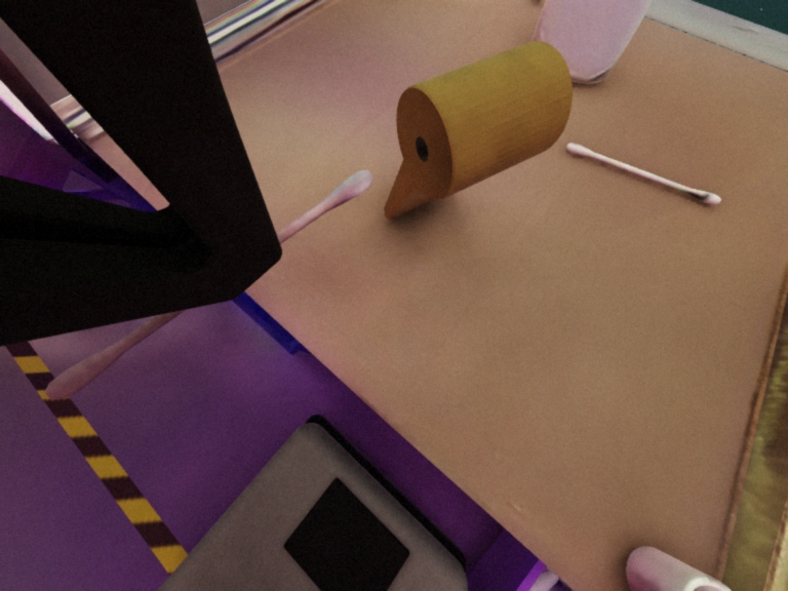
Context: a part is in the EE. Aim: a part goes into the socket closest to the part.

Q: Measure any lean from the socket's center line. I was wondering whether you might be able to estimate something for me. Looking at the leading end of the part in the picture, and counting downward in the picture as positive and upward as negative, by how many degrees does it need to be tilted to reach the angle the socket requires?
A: +10°
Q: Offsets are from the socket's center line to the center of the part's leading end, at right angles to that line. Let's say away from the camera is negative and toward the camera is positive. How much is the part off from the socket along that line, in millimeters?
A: +8.6 mm
